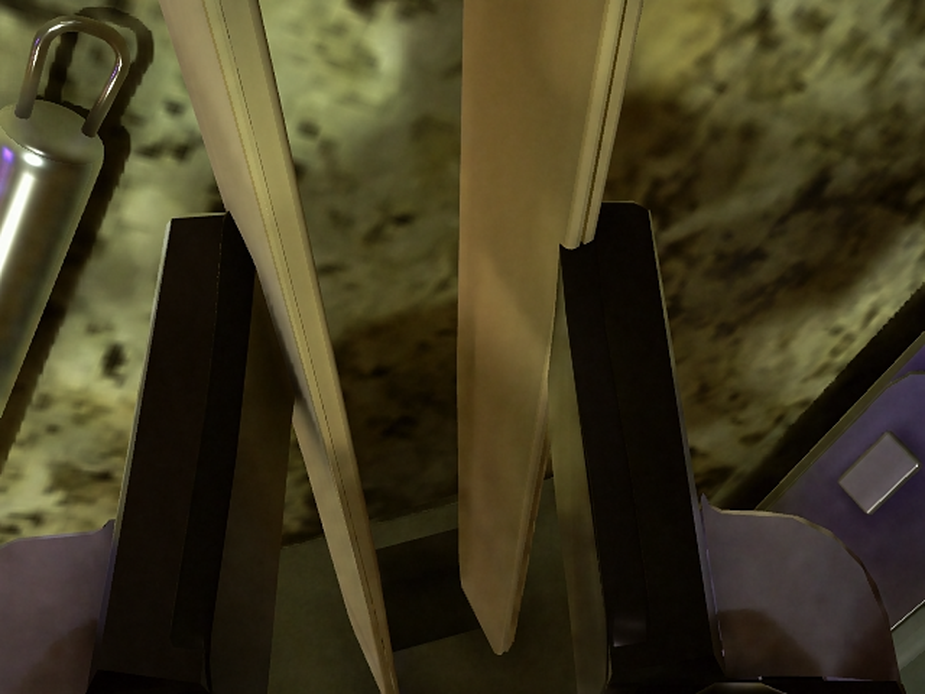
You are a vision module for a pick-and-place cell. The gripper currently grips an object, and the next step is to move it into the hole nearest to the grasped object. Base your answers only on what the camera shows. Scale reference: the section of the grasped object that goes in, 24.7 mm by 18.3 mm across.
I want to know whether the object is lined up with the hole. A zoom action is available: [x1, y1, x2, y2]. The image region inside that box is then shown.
[220, 344, 570, 694]
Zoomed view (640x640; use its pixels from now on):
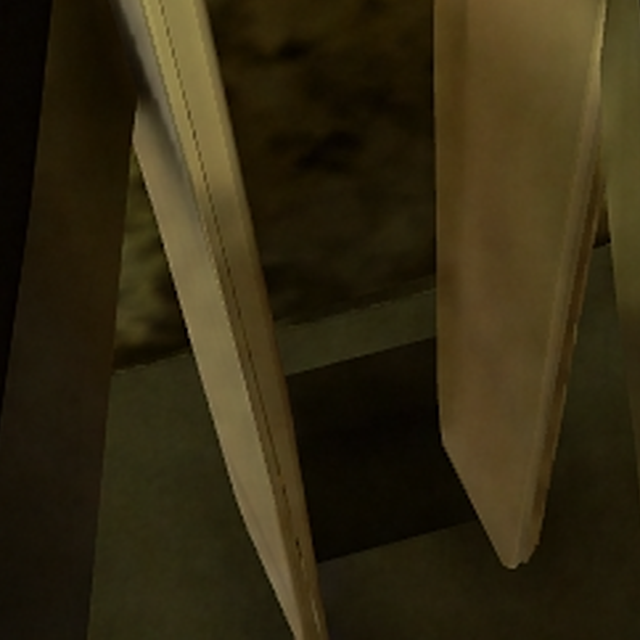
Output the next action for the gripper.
Tilt the object's rear end 5 degrees toward the bottom of the picture, pivoting on its leading end. Turn it 11 degrees clockwise, as seen from its rear end. Move the object 1.3 mm to the left and 11.0 mm toward the top of the picture. Then slide it straight in.
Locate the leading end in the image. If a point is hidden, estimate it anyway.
(387, 544)
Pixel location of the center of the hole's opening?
(377, 447)
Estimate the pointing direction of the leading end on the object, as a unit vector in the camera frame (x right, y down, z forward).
[-0.01, 0.48, 0.88]
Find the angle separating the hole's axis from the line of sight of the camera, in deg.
11 degrees
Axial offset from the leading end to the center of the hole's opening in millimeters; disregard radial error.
Unclear when looking along the axis: about 0 to 13 mm. A side view would settle it.
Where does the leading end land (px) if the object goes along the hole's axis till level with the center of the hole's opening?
(387, 552)
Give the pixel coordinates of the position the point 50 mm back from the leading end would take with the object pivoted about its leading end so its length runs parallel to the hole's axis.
(381, 448)
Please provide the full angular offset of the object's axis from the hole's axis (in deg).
5 degrees
